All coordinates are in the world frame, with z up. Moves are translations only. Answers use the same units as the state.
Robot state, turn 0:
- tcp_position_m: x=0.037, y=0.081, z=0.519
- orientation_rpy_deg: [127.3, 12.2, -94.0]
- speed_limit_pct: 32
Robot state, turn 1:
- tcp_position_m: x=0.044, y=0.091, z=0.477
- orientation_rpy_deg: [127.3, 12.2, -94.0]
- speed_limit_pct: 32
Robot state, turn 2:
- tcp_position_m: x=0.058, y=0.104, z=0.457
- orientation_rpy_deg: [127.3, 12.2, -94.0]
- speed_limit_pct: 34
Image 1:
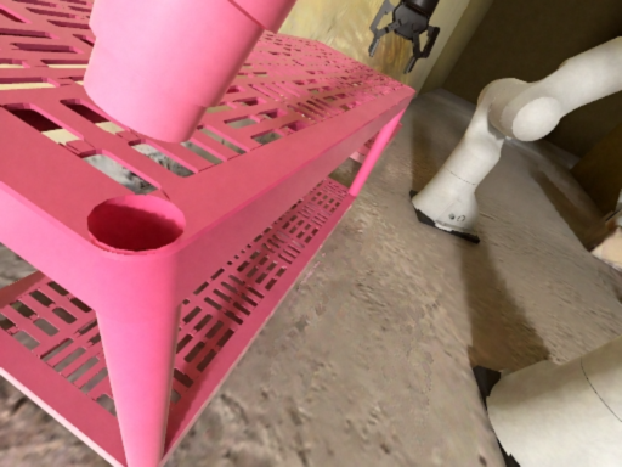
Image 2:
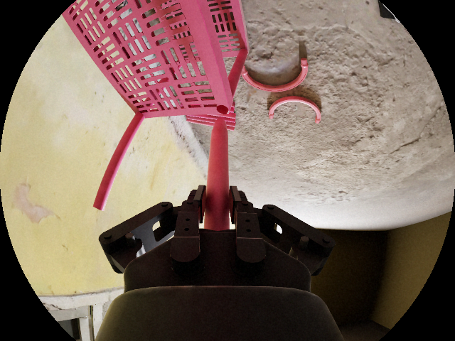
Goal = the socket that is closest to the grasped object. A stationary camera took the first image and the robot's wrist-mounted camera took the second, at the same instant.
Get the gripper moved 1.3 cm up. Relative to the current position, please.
x=0.000, y=0.000, z=0.013

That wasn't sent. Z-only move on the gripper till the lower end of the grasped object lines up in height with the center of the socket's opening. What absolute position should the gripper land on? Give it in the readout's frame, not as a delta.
x=0.058, y=0.104, z=0.426

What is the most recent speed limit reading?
34%

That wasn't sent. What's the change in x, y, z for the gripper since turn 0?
x=0.021, y=0.023, z=-0.062
